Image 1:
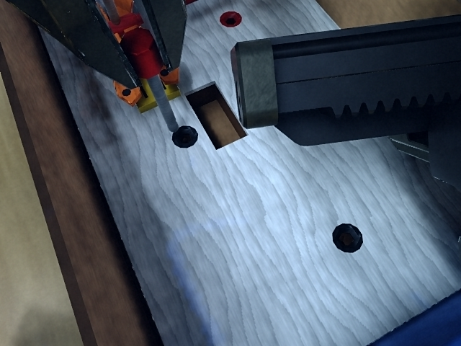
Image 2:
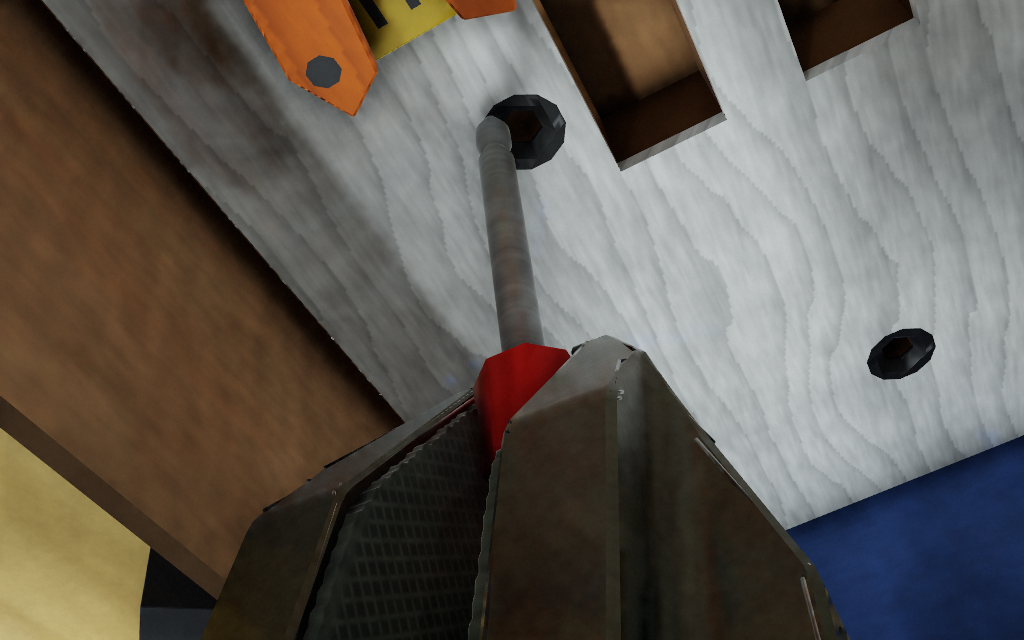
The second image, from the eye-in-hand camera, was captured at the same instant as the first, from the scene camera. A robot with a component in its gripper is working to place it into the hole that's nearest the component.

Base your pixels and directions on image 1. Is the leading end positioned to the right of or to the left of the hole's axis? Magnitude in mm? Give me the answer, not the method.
3.1 mm left
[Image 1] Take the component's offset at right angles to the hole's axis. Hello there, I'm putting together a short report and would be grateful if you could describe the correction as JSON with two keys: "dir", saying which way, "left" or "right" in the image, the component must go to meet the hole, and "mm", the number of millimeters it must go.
{"dir": "right", "mm": 3.1}
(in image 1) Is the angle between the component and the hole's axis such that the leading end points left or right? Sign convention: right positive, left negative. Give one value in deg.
+3
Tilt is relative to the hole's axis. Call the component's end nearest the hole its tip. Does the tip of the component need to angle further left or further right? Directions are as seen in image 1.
Further left
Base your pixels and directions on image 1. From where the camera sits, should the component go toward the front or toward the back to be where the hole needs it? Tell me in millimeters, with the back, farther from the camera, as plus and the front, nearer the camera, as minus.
-3.4 mm
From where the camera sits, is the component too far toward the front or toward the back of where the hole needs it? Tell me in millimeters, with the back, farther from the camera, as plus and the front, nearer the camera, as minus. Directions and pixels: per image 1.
+3.4 mm
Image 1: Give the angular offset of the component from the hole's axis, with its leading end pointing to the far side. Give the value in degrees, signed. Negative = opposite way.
+4
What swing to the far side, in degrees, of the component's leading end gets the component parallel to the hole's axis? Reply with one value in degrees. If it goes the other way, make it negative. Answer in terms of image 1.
-4
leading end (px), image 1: [174, 130]
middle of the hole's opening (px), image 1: [185, 136]
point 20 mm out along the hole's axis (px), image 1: [176, 106]
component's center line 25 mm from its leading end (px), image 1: [159, 95]
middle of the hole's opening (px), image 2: [523, 132]
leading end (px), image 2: [490, 120]
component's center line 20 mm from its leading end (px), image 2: [506, 231]
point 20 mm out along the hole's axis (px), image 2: [548, 230]
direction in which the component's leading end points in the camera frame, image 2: [-0.10, -0.70, 0.71]
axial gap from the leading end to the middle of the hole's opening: 0.8 mm
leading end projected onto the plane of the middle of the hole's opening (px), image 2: [489, 117]
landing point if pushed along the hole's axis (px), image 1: [175, 131]
